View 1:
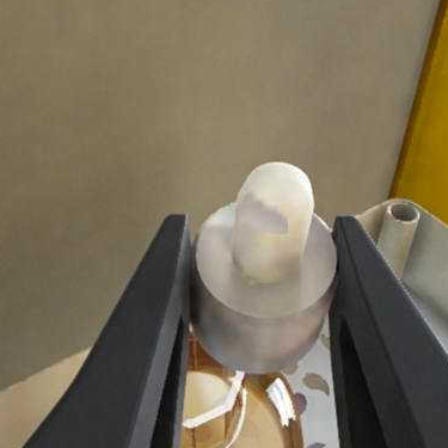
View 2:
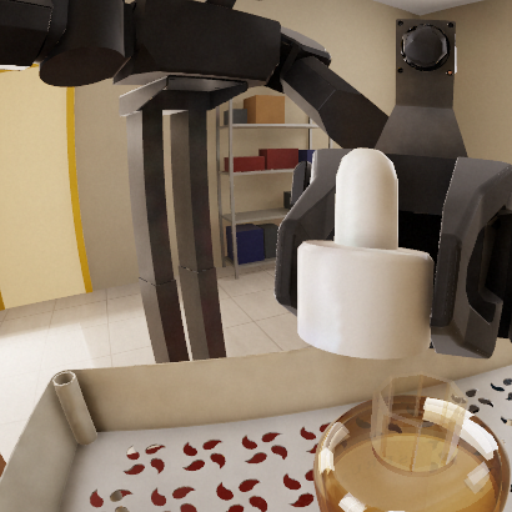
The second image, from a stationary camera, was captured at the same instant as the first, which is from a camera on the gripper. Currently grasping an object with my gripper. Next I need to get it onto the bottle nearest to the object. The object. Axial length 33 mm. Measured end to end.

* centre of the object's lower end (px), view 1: [256, 304]
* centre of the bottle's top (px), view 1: [192, 373]
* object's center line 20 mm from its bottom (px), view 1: [260, 242]
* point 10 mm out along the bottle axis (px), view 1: [190, 342]
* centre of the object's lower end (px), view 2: [363, 335]
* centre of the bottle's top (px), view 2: [420, 396]
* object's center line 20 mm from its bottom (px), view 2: [375, 226]
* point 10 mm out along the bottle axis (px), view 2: [425, 356]
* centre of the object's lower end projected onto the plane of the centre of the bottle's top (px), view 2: [361, 400]
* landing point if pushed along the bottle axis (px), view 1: [253, 354]

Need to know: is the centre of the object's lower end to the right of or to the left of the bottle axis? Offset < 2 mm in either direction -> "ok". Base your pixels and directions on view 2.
left

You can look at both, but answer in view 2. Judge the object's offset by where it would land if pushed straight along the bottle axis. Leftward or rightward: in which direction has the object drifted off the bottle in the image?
Leftward

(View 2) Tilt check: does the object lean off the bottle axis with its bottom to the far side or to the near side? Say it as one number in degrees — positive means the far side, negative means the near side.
-11.7

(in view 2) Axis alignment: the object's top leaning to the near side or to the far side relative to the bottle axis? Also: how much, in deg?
11.7° to the far side

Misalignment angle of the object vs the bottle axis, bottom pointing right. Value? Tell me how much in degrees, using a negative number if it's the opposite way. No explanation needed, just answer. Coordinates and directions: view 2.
-2.8

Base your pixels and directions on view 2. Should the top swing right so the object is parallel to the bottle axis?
no

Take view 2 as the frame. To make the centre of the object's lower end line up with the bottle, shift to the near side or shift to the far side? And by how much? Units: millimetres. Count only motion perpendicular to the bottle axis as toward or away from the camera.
3 mm to the far side

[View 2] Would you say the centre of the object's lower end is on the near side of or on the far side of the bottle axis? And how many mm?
3 mm to the near side

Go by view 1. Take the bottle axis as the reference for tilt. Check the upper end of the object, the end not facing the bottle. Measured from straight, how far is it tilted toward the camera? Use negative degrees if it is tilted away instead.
11.9°

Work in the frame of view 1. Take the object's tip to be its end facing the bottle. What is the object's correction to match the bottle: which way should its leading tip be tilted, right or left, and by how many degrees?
Left, 1.7 degrees

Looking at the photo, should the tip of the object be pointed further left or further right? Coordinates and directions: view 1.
It should be pointed further left.
